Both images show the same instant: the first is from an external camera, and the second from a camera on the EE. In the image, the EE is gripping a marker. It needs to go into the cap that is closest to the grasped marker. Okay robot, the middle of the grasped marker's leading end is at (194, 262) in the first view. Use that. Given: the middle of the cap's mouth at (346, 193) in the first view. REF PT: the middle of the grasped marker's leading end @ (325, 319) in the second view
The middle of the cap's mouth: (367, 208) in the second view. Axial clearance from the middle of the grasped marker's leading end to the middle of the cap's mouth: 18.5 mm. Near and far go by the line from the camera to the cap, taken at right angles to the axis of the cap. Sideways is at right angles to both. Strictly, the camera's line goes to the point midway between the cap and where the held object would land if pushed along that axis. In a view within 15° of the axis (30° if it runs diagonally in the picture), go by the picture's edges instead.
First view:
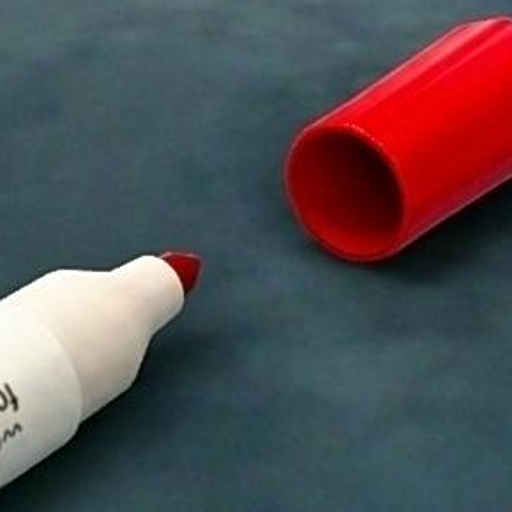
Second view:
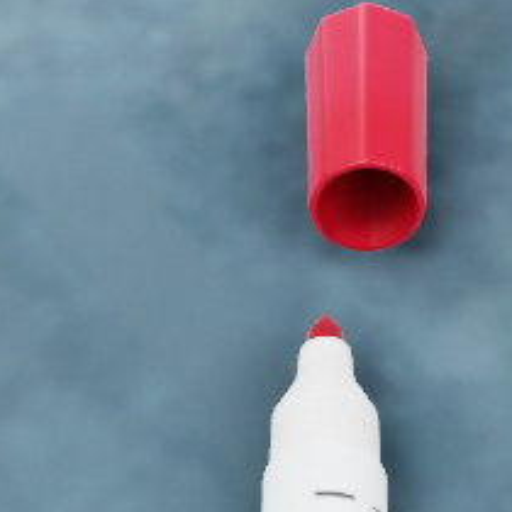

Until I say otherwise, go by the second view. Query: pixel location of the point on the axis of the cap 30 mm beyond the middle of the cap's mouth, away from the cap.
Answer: (368, 379)
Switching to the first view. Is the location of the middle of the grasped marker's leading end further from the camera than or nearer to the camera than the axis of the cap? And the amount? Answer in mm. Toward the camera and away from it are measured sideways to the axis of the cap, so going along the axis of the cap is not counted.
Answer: further, 5.0 mm
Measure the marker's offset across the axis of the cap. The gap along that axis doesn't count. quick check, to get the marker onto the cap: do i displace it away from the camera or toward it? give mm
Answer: toward the camera, 5.0 mm
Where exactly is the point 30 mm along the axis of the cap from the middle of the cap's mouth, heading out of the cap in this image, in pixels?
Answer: (165, 312)
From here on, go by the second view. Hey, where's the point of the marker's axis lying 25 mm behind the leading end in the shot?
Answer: (325, 473)
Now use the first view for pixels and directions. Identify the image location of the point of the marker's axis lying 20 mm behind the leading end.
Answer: (63, 347)
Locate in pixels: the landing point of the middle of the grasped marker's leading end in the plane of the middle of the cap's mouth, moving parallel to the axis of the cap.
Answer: (302, 192)
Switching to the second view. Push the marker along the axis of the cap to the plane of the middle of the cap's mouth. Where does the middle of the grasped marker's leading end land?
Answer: (326, 217)
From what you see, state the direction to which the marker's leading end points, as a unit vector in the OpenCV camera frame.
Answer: [0.01, -0.84, 0.55]
